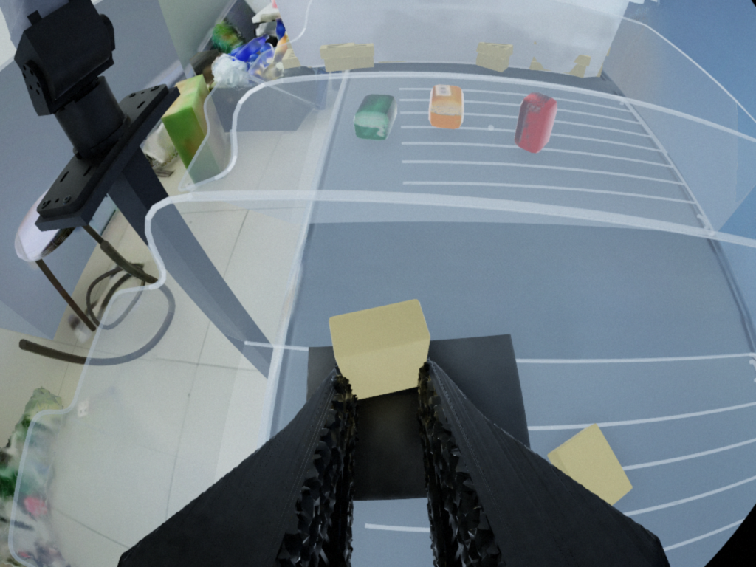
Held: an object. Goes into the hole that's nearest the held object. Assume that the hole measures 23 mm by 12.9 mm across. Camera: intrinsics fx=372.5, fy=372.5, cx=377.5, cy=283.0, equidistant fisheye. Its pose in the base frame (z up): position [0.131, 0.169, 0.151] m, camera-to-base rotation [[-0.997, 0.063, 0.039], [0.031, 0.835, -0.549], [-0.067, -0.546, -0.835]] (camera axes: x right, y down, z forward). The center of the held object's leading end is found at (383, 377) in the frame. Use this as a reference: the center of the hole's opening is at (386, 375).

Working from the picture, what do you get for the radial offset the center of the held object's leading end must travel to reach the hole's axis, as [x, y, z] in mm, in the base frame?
[-0.6, -2.0, 0.0]
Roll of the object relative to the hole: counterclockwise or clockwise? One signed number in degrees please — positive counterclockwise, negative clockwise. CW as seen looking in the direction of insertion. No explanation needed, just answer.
10.3
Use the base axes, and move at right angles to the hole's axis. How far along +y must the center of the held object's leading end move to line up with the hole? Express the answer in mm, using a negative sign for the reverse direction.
-2
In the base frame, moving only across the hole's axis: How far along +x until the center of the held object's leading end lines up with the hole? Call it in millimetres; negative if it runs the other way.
-1
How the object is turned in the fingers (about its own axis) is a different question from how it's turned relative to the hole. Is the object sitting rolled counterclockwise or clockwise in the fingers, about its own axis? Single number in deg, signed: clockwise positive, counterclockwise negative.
-10.6
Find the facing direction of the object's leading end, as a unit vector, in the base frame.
[0.01, 0.02, -1.00]
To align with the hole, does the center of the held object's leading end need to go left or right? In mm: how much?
right, 1 mm
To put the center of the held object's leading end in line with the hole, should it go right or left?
right
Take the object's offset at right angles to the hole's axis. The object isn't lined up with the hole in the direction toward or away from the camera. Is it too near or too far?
Too near
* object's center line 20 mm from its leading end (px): (380, 349)
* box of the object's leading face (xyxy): [345, 352, 423, 401]
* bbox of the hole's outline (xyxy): [349, 354, 425, 397]
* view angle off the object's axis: 19.8°
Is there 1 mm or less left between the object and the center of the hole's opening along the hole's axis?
no
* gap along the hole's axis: 5 mm
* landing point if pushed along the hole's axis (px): (384, 381)
